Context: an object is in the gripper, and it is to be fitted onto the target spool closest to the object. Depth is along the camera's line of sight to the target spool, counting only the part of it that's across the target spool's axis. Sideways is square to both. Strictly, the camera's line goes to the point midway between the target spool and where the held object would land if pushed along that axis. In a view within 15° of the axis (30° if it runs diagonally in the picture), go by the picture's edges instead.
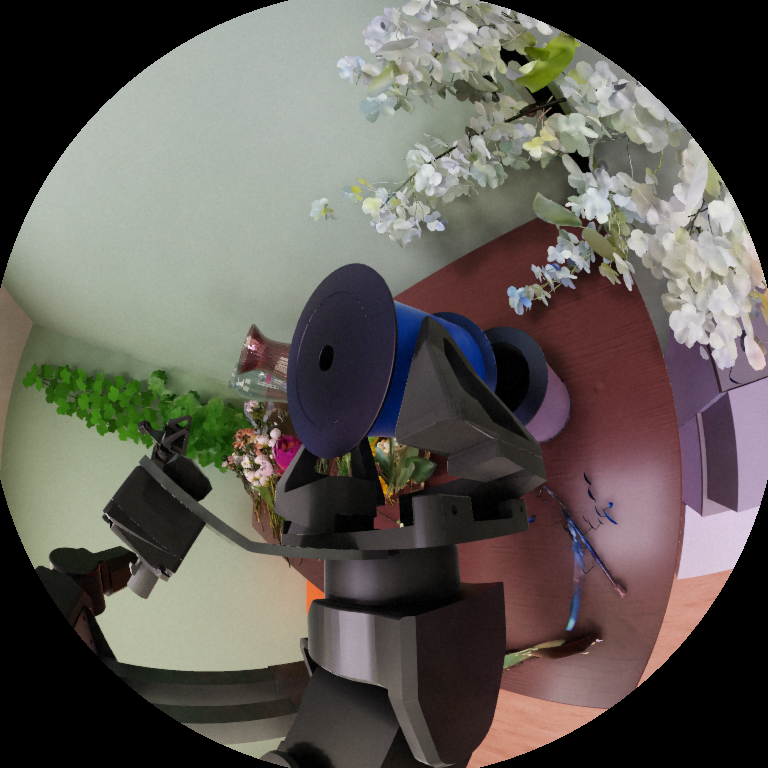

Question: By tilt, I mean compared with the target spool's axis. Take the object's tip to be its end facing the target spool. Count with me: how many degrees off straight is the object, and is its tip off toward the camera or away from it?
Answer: 7.1 degrees, away from the camera.
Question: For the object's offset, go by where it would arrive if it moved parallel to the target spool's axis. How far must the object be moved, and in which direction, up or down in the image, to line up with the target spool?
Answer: 17 mm up
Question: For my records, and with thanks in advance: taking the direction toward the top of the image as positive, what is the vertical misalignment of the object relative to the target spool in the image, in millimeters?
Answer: -17 mm
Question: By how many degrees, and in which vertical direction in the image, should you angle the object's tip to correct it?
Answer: 6.0° down
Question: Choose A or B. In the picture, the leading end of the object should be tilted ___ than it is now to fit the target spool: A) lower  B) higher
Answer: A
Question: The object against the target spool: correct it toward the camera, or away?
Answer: toward the camera
